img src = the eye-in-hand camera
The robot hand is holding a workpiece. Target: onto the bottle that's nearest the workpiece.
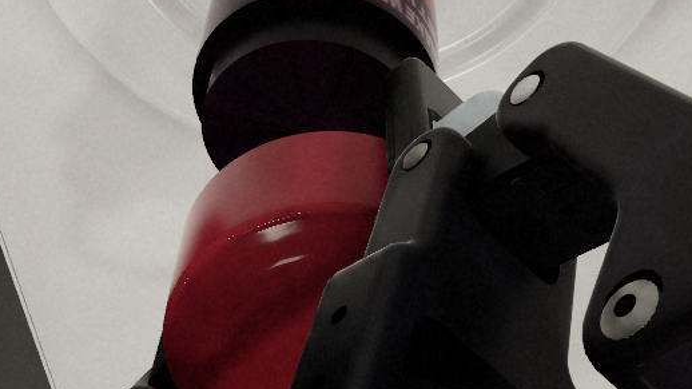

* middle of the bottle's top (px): (311, 133)
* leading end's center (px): (330, 259)
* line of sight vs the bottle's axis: 38 deg
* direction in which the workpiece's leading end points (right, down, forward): [-0.04, -0.48, 0.87]
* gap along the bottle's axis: 31.0 mm
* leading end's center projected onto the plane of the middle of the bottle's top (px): (339, 144)

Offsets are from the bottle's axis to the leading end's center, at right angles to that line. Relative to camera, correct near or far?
Near

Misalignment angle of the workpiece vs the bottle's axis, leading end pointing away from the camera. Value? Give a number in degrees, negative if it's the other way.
9

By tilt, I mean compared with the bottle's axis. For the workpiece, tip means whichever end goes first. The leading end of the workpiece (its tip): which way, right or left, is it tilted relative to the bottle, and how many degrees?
Left, 3°
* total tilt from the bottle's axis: 9 deg
